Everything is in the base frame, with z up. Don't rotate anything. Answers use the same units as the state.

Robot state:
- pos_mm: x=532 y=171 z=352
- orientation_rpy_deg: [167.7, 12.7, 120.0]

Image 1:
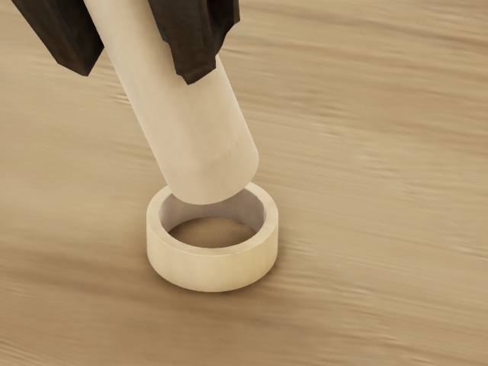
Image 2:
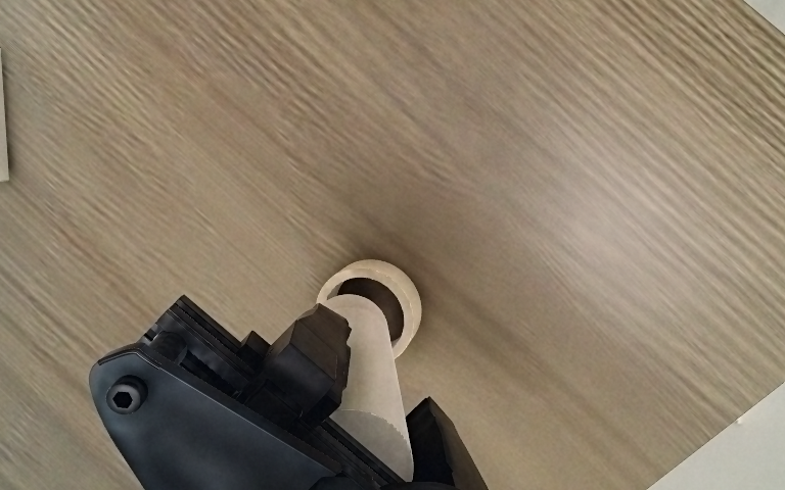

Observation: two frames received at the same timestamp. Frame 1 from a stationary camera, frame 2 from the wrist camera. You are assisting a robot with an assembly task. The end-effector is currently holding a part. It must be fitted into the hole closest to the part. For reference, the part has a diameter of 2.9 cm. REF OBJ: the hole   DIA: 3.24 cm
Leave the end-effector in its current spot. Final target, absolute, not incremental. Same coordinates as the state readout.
x=532 y=171 z=352
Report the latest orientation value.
[167.7, 12.7, 120.0]
